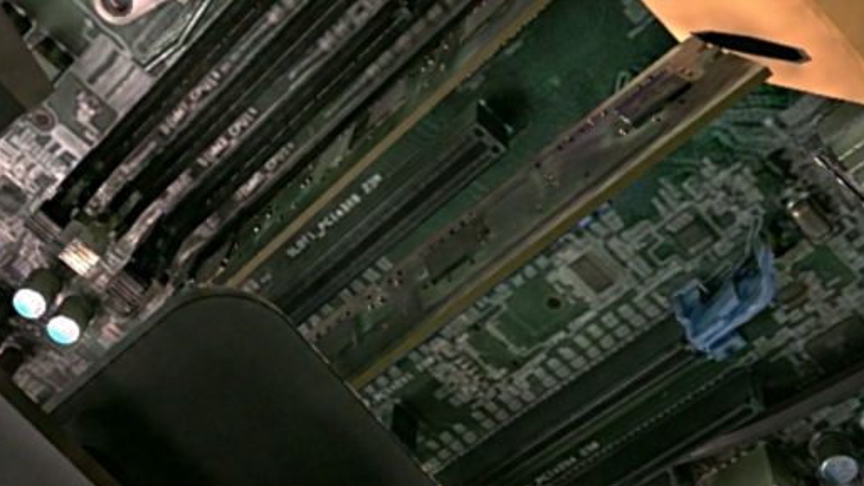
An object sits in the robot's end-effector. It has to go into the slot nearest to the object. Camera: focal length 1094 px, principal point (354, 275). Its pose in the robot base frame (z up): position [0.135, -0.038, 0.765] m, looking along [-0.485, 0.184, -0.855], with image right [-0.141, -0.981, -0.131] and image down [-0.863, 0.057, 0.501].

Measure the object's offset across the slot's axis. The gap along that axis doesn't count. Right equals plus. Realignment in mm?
1 mm
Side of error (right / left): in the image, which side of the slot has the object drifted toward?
Left
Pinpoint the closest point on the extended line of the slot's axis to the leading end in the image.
(732, 56)
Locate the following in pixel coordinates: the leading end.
(727, 53)
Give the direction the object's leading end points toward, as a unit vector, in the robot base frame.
[0.51, -0.83, -0.25]
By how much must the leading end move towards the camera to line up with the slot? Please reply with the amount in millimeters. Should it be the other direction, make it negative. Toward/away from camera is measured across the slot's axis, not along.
1
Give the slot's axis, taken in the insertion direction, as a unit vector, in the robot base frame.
[0.58, -0.74, -0.34]
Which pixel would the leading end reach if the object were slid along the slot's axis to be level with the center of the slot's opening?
(738, 41)
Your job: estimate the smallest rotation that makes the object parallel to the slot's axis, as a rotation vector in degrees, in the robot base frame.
[6, 2, 6]
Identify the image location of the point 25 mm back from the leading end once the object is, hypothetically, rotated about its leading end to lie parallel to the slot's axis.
(600, 183)
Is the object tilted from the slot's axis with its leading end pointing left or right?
right
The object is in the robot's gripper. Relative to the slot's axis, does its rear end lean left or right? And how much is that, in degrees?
8.3° left
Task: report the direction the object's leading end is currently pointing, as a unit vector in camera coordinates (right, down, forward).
[0.77, -0.61, -0.18]
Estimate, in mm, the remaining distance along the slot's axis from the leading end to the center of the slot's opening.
2 mm
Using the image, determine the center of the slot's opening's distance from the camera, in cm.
16.5 cm
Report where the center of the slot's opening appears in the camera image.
(744, 44)
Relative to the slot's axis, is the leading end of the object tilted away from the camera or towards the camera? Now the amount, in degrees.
2.6° towards
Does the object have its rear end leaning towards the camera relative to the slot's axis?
no
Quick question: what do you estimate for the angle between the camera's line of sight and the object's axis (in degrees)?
79.2
